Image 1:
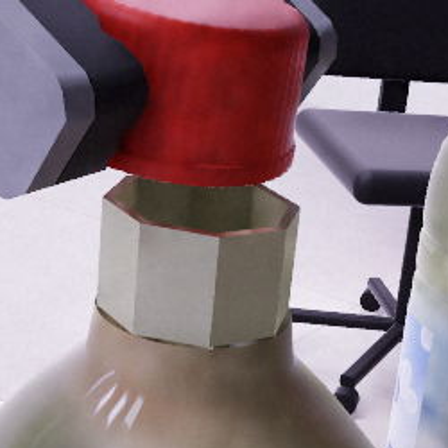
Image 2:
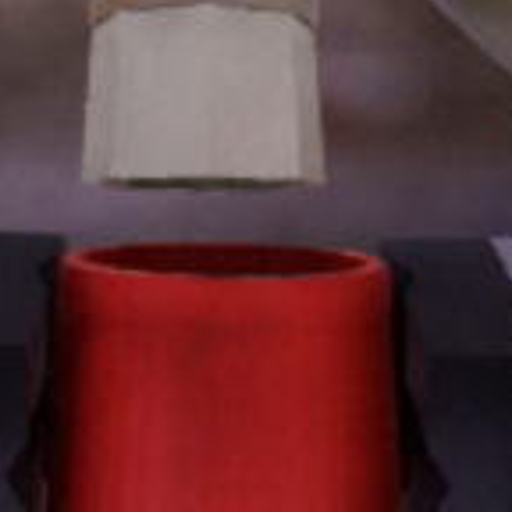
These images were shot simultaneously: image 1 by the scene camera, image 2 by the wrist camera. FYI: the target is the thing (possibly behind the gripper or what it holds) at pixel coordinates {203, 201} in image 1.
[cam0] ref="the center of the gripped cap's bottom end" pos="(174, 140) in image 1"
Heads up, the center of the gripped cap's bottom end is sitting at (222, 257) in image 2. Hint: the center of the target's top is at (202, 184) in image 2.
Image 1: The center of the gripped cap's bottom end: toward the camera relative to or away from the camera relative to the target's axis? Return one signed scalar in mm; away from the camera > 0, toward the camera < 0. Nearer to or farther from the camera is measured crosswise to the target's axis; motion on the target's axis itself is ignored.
5
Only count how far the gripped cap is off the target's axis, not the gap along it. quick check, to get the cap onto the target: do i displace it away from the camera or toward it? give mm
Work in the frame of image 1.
toward the camera, 5 mm
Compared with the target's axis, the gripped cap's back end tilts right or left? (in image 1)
Right
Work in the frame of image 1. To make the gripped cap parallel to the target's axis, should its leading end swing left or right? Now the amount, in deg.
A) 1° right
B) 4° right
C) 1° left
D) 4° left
B
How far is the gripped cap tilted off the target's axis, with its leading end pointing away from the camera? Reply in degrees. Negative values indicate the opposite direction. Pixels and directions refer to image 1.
3
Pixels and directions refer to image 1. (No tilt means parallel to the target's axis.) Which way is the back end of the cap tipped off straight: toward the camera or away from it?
The back end is tipped toward the camera.
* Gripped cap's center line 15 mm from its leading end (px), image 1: (190, 27)
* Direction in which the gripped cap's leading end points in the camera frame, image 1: [-0.22, 0.87, 0.45]
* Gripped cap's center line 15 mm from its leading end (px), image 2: (223, 480)
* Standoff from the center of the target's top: 6 mm
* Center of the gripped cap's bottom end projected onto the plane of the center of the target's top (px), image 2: (222, 180)
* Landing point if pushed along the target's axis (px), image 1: (171, 185)
